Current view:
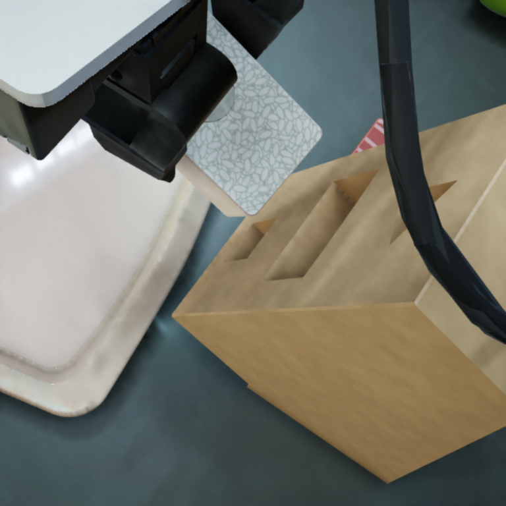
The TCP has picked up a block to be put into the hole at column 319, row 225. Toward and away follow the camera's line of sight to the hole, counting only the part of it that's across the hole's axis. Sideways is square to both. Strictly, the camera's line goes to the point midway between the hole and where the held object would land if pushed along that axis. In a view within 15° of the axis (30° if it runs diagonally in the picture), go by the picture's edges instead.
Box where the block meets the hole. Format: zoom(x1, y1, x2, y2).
zoom(210, 80, 450, 320)
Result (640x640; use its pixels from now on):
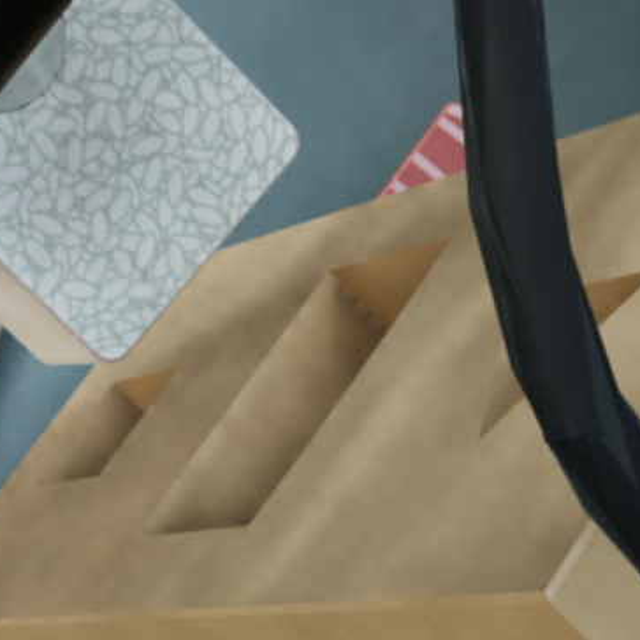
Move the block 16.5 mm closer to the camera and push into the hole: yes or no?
No. Turn the block 9 degrees counterclockwise, as seen from its rear end. Then make that move, and slide it straight in.
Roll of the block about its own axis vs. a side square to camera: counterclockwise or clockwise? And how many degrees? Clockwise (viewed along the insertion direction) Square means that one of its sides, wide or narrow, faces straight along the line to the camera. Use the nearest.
18 degrees counterclockwise
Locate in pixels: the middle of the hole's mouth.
(292, 388)
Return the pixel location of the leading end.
(180, 261)
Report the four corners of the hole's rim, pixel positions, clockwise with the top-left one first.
(328, 271), (456, 234), (251, 525), (134, 538)
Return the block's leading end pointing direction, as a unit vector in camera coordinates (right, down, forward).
[0.70, 0.66, 0.28]
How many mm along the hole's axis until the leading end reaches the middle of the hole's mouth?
15.1 mm
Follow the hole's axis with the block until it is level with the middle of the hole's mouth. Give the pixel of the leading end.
(268, 348)
